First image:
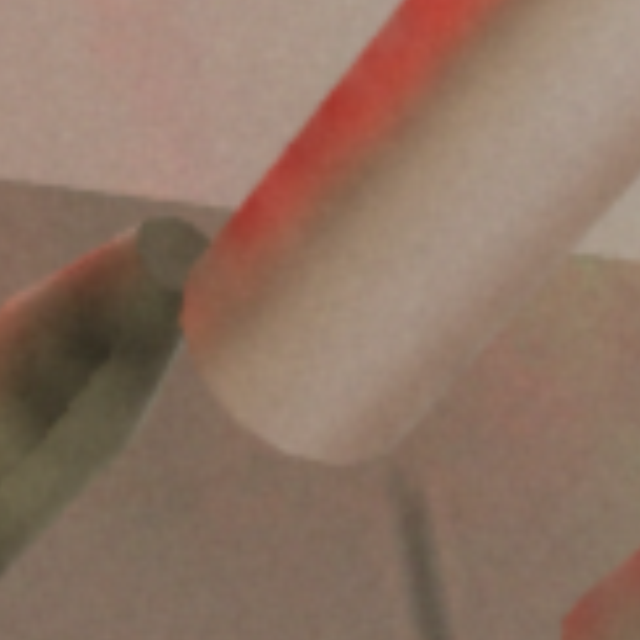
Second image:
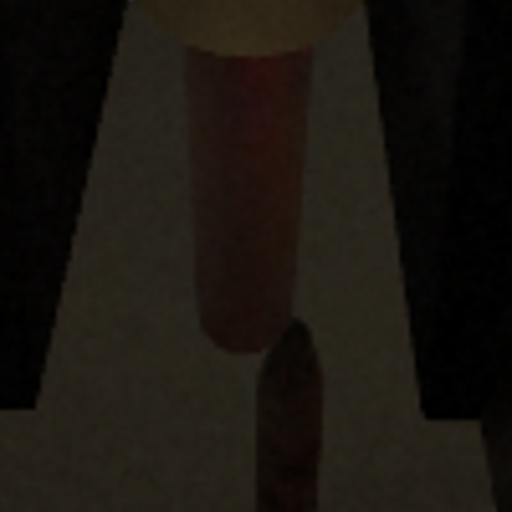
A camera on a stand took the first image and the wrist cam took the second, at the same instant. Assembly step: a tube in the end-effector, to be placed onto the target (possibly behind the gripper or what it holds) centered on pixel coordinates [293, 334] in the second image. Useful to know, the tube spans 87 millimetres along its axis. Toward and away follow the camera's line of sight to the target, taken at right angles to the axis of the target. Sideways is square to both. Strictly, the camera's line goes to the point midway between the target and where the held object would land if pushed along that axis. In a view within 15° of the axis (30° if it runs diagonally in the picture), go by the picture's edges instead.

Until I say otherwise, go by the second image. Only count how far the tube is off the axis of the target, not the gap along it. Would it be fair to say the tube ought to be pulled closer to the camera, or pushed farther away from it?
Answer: pulled
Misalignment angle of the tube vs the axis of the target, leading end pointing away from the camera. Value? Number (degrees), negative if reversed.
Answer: 5
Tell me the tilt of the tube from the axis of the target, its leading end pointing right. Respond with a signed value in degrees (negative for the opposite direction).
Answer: -1
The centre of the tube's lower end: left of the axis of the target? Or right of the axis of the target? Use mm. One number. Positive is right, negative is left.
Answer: -6.0
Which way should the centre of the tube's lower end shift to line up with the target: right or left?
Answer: Right
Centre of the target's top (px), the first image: [177, 254]
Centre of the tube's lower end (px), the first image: [301, 346]
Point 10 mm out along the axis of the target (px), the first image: [280, 143]
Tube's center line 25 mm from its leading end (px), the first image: [583, 14]
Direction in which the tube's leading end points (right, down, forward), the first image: [-0.38, 0.63, 0.68]
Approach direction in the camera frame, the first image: [-0.39, 0.55, 0.73]
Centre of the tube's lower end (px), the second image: [245, 303]
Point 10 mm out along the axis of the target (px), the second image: [295, 289]
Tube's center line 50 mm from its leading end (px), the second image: [248, 63]
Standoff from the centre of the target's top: 0.6 mm
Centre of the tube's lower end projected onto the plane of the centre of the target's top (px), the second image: [245, 306]
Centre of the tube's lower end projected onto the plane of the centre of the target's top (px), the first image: [295, 353]
